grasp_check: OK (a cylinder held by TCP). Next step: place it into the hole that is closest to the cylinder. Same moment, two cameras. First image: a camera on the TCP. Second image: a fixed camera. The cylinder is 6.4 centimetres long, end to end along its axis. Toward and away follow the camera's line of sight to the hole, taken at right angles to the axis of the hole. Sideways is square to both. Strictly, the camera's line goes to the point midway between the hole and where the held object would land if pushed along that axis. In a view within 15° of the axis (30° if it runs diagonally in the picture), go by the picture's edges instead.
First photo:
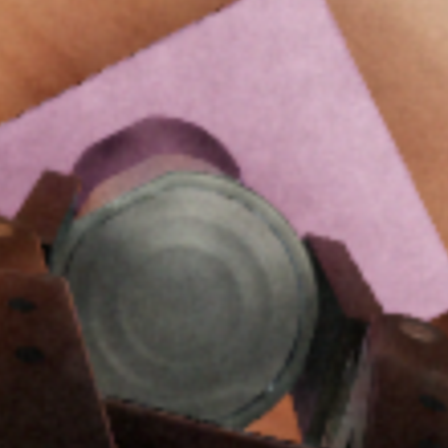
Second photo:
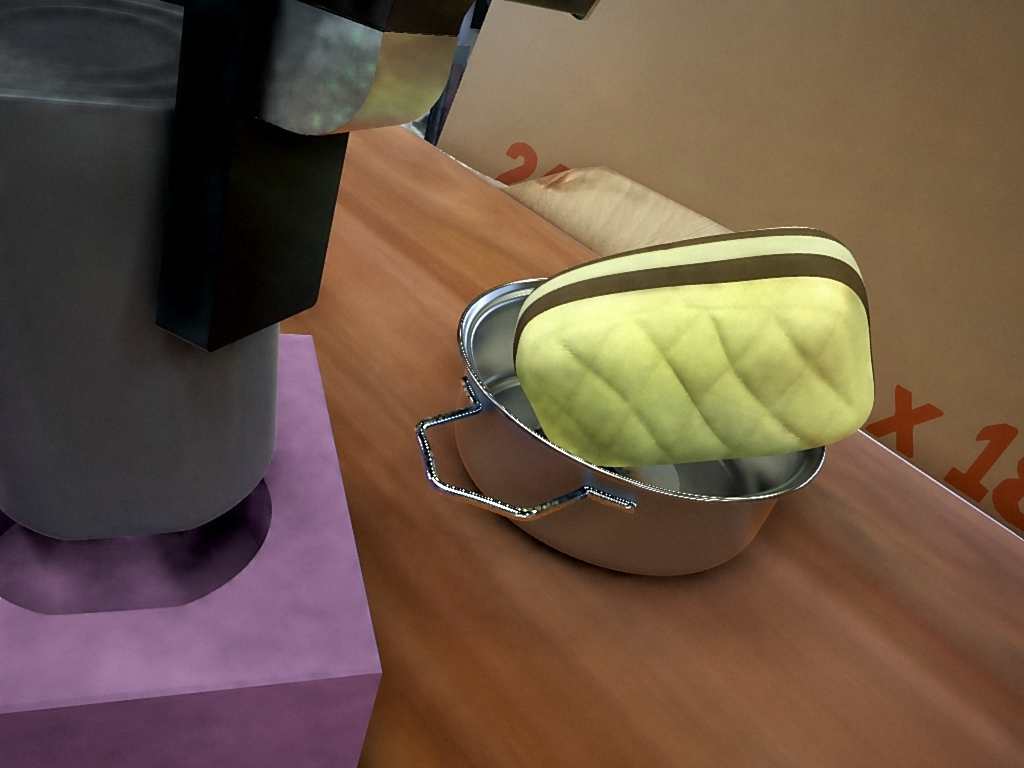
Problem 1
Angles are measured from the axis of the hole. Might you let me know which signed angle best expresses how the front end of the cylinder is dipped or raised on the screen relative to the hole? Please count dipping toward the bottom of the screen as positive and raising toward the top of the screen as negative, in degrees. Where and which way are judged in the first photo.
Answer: +6°

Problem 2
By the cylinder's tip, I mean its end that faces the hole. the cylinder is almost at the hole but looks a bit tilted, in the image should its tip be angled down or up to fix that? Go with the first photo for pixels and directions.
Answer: its tip should be angled up.

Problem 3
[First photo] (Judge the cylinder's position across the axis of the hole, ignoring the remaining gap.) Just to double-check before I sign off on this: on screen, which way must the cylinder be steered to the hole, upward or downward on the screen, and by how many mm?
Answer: Upward, 7.5 mm

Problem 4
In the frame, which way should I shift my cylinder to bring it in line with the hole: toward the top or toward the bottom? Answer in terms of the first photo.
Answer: top

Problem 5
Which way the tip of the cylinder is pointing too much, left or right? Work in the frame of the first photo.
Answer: It points too much to the left.

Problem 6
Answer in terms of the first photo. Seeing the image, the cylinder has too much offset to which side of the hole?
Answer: The right
